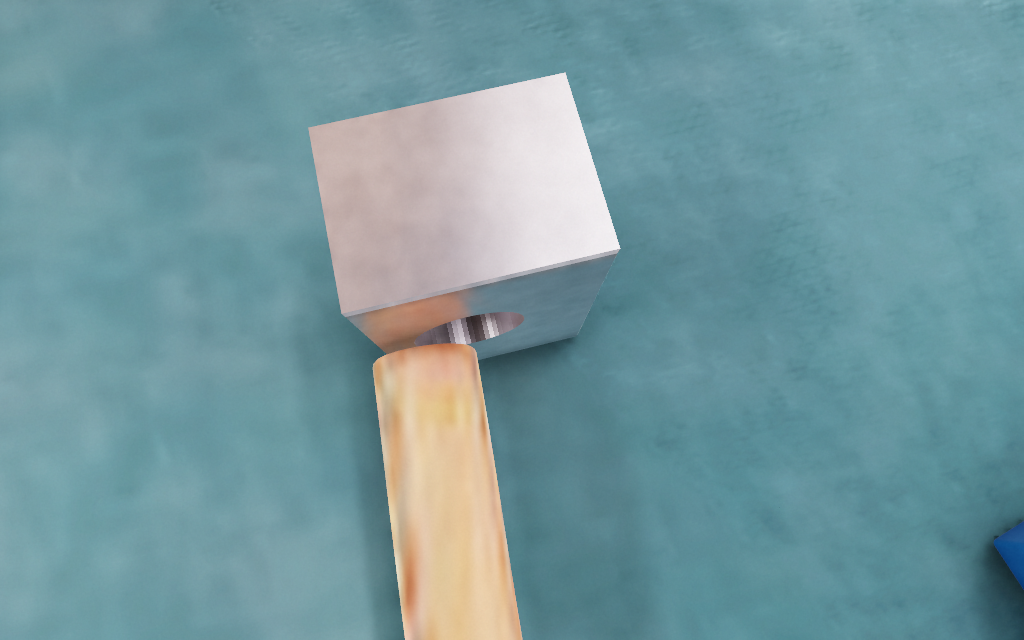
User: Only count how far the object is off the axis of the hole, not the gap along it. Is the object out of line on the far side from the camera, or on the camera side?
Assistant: On the far side from the camera, 4 mm.
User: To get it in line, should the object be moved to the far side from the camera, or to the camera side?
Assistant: To the camera side, 4 mm.
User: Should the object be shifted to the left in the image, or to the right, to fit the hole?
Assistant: It should be shifted to the right.
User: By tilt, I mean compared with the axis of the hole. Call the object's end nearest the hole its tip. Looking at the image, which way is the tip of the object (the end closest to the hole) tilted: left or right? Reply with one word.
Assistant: right
